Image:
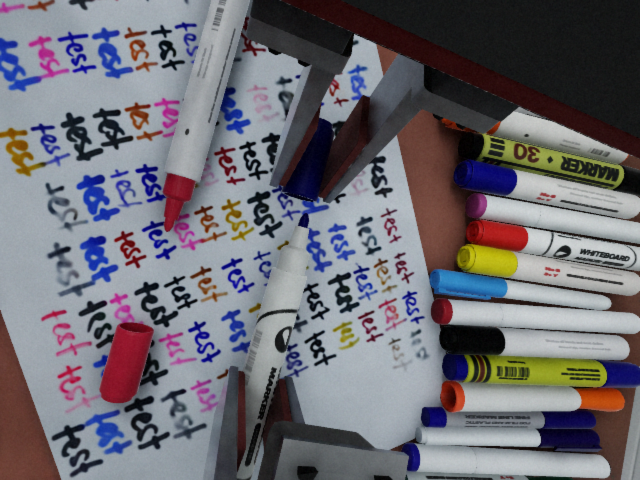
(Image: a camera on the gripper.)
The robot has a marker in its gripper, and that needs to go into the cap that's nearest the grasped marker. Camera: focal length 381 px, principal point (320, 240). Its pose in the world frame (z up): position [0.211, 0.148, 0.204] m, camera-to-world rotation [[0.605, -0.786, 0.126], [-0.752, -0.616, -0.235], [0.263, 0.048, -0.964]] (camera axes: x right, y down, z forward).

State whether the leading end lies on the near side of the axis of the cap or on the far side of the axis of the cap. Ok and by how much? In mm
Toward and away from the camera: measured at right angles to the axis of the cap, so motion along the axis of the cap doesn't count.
Unclear from this view: somewhere between 4.0 mm to the near side and 12.0 mm to the far side. I'd look again from closer, or from another side.

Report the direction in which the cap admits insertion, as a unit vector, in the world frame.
[0.92, 0.39, 0.01]

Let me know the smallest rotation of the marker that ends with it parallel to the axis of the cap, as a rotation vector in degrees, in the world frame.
[1, -2, 1]

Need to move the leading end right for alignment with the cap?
No

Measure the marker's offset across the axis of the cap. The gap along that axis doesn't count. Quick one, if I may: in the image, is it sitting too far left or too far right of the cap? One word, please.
right

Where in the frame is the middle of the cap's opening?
(298, 197)

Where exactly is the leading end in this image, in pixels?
(306, 212)

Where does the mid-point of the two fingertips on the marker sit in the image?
(253, 396)

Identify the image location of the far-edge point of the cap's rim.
(298, 198)

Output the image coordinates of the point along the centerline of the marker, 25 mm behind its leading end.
(291, 267)

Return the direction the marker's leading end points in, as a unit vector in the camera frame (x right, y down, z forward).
[0.27, -0.96, 0.05]

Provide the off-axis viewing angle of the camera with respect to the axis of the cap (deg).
84

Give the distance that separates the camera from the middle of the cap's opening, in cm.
17.0 cm

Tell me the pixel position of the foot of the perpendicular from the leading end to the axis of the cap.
(295, 209)

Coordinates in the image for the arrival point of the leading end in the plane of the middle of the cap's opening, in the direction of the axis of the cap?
(310, 199)

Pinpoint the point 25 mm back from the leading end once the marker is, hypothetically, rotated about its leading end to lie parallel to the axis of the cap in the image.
(291, 267)
